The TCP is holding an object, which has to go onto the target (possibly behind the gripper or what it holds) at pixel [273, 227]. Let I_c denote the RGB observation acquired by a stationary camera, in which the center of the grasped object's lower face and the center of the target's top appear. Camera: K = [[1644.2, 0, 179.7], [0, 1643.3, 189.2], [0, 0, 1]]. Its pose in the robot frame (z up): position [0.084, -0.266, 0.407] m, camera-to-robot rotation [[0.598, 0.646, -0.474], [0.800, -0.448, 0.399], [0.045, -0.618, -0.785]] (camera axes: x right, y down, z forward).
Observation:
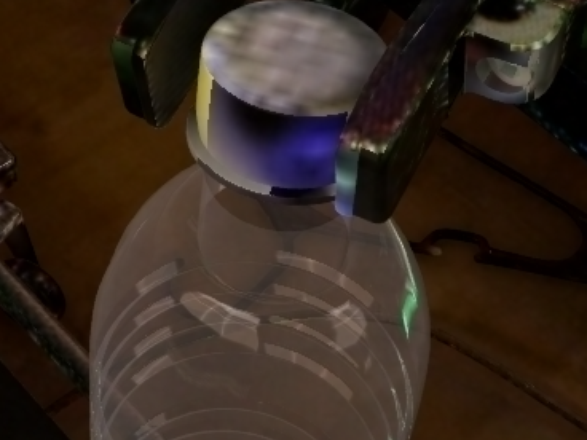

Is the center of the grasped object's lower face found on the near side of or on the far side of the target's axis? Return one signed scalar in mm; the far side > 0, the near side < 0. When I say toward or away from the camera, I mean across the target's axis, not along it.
3.9

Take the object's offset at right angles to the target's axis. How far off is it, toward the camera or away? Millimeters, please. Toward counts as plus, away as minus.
-3.9 mm

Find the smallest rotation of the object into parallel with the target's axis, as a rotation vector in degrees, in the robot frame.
[7, 7, 0]

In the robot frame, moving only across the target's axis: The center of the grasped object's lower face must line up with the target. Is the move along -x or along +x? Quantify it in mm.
2.9 mm +x

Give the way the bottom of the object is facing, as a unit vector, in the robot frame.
[0.12, -0.13, -0.99]

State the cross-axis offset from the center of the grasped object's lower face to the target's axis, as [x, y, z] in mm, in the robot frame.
[2.9, -2.7, 0.0]

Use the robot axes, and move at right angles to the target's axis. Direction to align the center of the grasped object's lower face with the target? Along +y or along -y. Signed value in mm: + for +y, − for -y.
-2.7

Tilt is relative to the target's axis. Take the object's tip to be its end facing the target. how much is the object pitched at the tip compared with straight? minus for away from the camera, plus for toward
+9.9°
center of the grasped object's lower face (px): (285, 141)
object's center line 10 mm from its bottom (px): (292, 92)
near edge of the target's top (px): (260, 318)
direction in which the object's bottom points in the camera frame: [-0.08, 0.74, 0.67]
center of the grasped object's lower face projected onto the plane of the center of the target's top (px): (275, 209)
